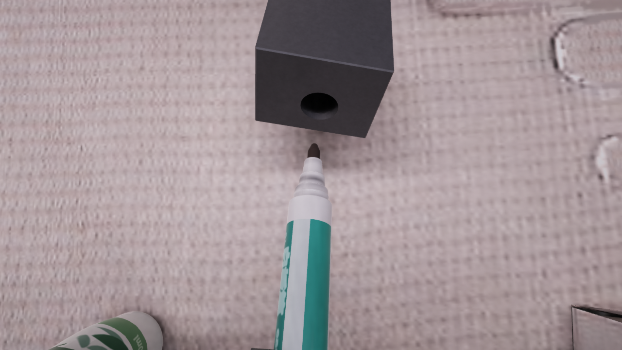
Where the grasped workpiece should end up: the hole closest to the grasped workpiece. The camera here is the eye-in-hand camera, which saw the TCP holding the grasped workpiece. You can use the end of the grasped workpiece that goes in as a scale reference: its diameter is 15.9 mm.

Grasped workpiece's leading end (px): [314, 144]
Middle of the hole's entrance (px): [319, 106]
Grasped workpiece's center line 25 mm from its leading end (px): [310, 200]
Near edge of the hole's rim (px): [320, 92]
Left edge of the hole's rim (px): [300, 104]
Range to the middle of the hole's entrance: 15.6 cm
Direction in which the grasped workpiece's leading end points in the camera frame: [0.06, -0.86, 0.51]
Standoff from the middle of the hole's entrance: 21.2 mm
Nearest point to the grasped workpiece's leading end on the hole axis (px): [315, 145]
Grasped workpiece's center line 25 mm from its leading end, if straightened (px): [308, 198]
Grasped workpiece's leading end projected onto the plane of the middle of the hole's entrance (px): [318, 105]
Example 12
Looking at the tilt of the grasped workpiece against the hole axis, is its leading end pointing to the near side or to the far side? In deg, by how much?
2 degrees to the near side
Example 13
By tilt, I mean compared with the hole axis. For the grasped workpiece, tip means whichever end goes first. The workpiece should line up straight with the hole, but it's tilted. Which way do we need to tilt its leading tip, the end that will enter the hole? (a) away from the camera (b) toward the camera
a
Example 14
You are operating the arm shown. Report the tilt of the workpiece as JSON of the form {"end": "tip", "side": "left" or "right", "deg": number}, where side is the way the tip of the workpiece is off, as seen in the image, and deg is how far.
{"end": "tip", "side": "left", "deg": 2}
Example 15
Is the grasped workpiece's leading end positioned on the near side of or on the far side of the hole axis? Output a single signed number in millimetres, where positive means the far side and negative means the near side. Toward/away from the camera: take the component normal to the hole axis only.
-0.6
